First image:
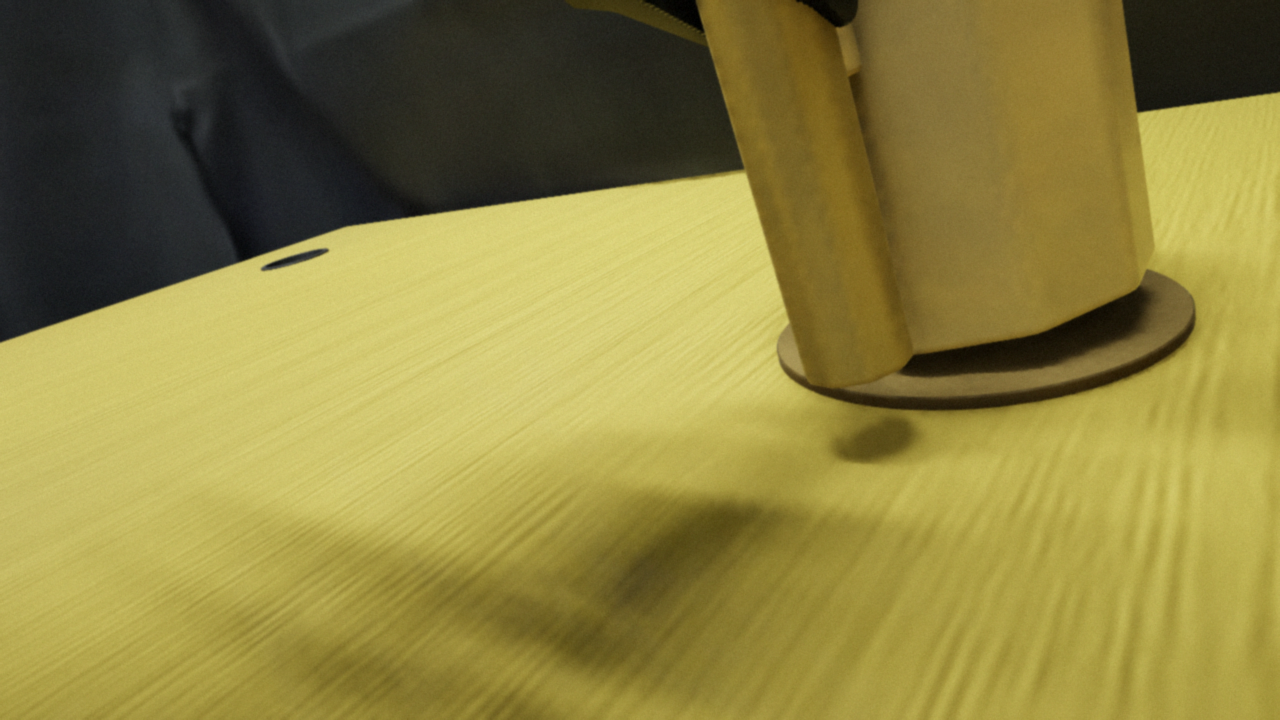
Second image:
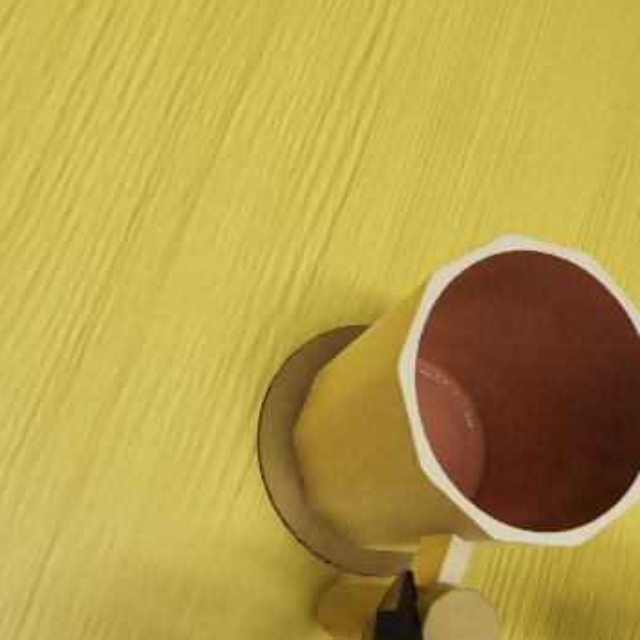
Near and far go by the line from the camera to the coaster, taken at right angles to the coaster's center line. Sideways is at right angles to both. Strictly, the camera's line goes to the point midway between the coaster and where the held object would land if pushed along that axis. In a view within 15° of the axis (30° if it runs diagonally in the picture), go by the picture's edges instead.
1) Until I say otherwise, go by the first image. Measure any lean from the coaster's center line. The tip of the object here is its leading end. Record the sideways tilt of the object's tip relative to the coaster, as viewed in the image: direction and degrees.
Right, 5°
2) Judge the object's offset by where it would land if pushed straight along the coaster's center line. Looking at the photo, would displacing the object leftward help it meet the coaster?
Yes
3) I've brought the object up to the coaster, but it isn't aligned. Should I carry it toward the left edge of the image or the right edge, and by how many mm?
The left edge, 2 mm
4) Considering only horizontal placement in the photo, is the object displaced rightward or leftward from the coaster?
It's displaced rightward.
